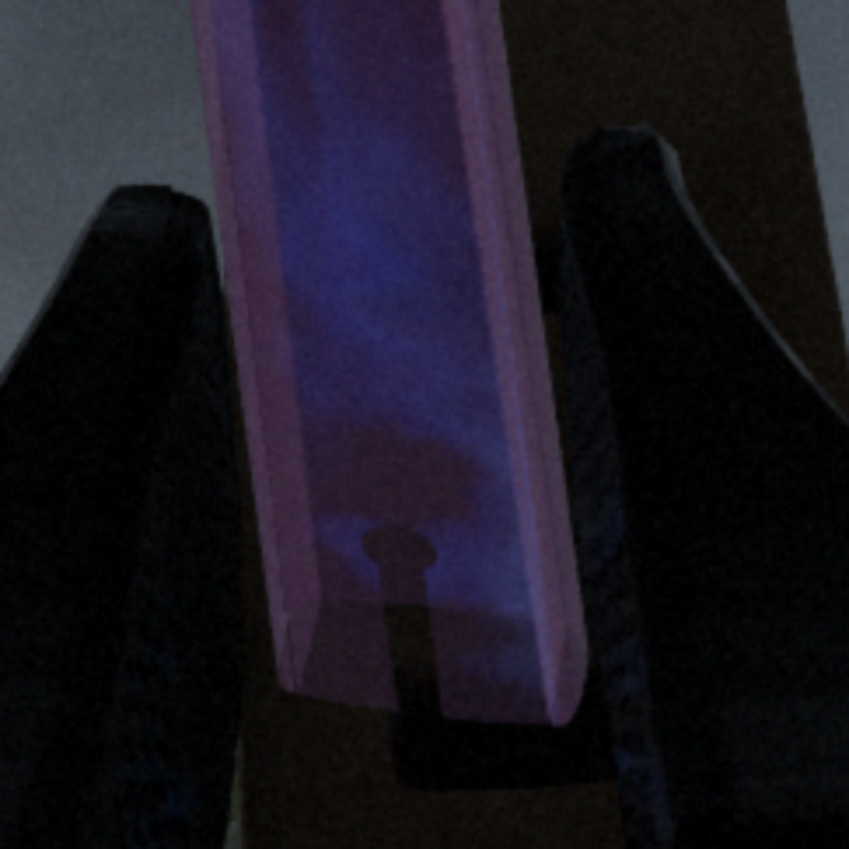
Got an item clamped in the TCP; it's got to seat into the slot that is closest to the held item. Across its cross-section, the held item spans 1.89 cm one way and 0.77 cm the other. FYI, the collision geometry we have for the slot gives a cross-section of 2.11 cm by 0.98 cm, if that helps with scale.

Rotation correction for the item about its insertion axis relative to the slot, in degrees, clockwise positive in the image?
-14.1
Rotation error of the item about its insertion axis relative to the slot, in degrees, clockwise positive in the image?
+14.1
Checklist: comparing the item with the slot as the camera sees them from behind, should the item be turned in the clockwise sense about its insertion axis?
No
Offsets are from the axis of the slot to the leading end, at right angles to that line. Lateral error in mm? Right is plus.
-7.3 mm
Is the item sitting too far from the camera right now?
Yes
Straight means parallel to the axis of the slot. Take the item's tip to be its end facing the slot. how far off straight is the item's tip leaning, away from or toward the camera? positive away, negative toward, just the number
-6.1°
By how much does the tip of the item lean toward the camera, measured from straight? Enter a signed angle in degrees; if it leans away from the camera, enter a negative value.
6.1°
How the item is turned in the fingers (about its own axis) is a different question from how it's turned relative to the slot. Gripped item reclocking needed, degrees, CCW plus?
+13.2°
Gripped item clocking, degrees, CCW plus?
-13.2°
